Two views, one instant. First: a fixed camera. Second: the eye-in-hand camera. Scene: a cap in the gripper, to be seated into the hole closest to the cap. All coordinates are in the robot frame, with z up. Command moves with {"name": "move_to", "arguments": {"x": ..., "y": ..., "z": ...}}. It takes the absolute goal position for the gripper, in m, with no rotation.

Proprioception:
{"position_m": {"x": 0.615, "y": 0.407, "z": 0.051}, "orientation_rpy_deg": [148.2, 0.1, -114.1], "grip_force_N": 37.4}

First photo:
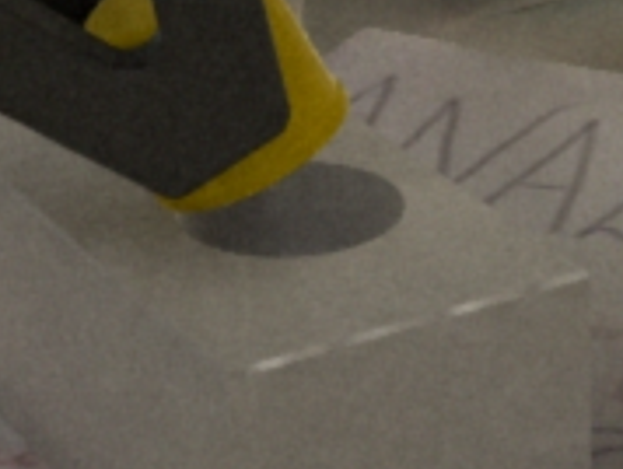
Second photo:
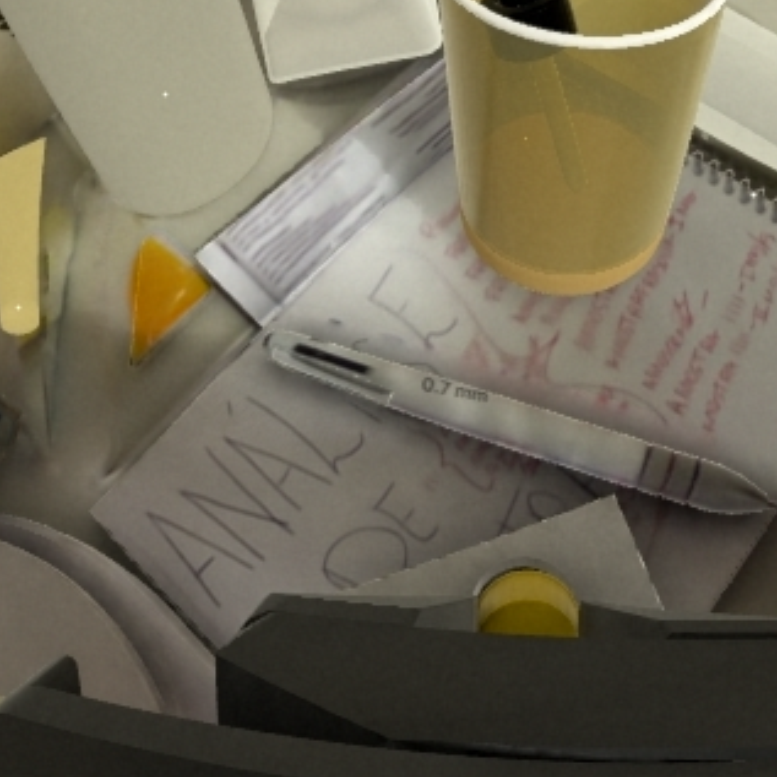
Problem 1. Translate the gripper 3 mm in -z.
{"name": "move_to", "arguments": {"x": 0.615, "y": 0.407, "z": 0.048}}
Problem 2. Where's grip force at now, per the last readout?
37.4 N
